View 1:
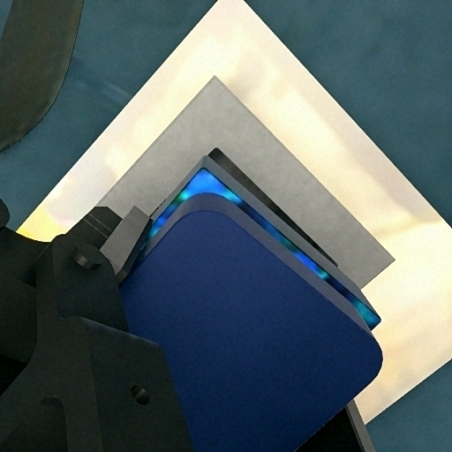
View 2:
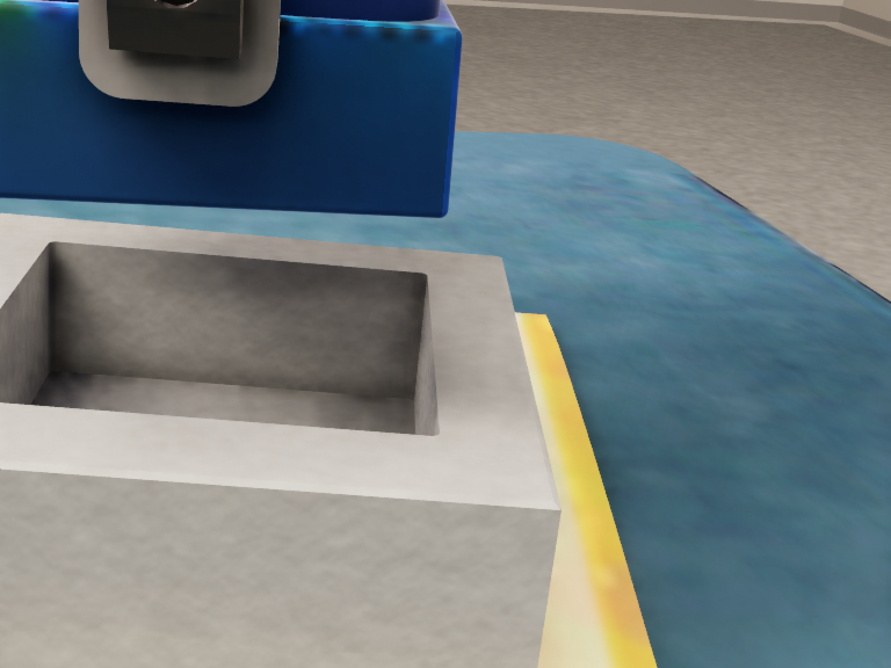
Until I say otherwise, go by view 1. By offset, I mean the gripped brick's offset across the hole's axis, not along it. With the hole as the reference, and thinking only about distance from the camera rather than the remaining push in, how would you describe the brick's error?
Closer to the camera than the target
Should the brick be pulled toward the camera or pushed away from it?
pushed
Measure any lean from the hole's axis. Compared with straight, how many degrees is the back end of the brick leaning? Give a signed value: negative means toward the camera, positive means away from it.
-2°
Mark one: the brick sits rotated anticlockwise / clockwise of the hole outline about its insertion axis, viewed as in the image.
anticlockwise
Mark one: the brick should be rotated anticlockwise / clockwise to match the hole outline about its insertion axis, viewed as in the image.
clockwise
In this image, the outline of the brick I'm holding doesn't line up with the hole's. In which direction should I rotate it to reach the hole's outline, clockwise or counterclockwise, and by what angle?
Clockwise, 3°.
